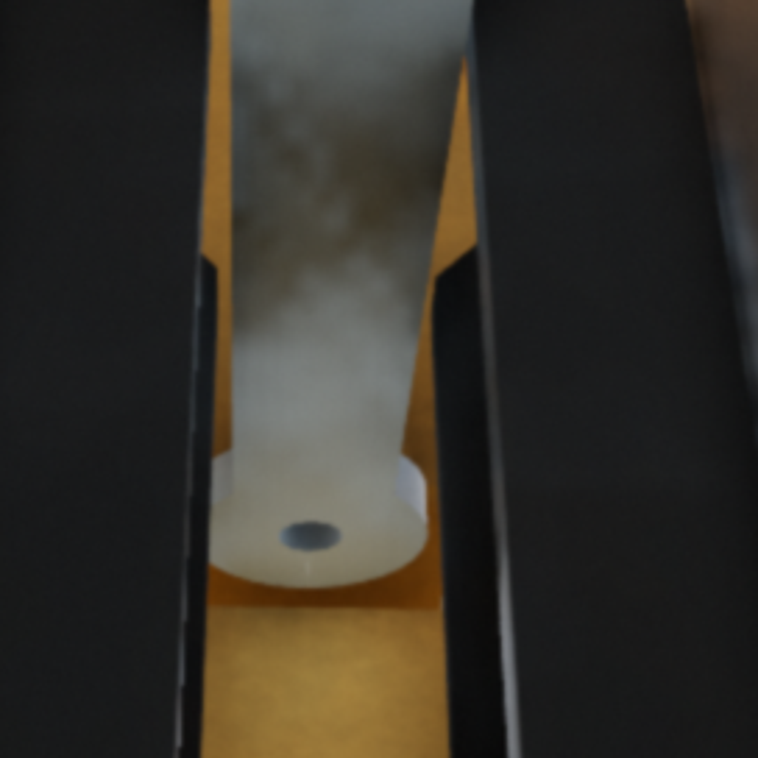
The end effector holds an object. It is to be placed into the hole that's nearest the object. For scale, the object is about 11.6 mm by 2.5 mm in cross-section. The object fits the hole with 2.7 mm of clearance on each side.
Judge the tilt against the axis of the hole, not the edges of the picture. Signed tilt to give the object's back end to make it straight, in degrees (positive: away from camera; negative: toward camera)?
+7.5°

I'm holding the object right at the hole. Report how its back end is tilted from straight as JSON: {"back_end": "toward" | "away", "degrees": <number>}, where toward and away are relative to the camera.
{"back_end": "toward", "degrees": 7.5}

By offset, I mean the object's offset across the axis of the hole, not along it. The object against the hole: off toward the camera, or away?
toward the camera

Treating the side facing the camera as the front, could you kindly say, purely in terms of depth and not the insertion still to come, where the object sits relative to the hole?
In front of it
